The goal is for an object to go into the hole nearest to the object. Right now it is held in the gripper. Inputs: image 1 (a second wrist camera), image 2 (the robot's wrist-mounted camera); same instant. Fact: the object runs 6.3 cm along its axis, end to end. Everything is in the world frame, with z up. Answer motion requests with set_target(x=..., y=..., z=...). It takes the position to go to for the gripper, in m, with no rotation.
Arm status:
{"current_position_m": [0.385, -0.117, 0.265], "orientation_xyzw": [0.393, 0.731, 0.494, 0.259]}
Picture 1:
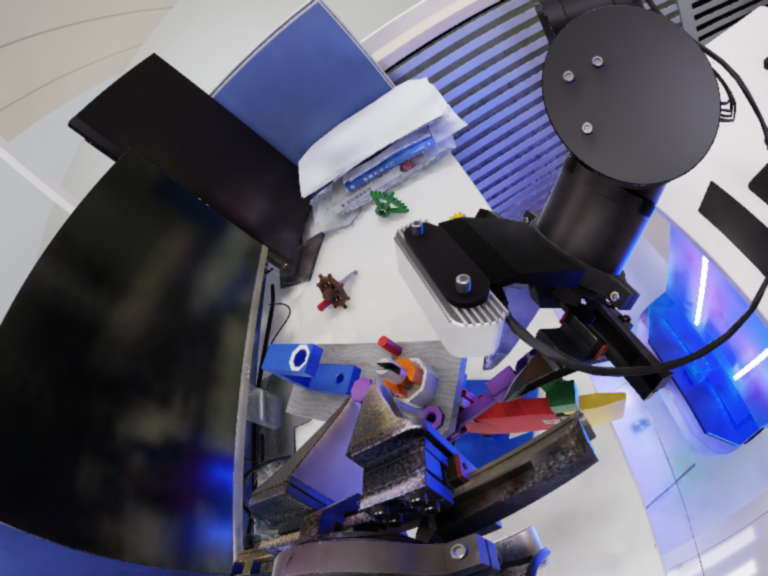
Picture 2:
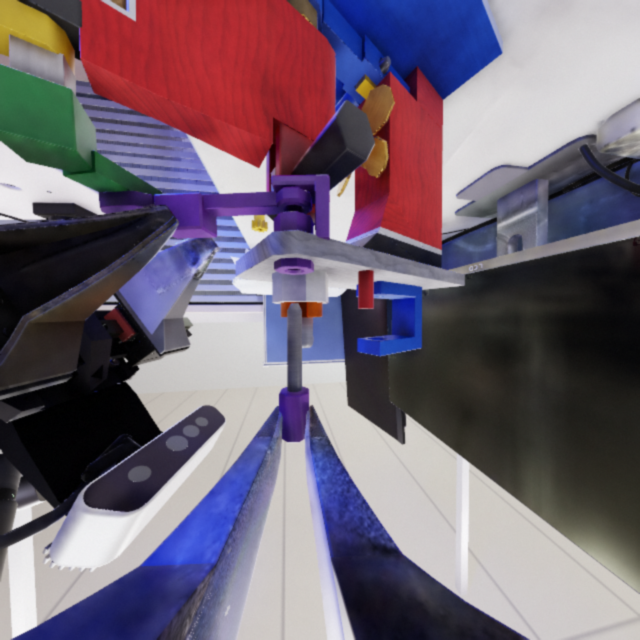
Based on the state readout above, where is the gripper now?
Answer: [0.385, -0.117, 0.265]
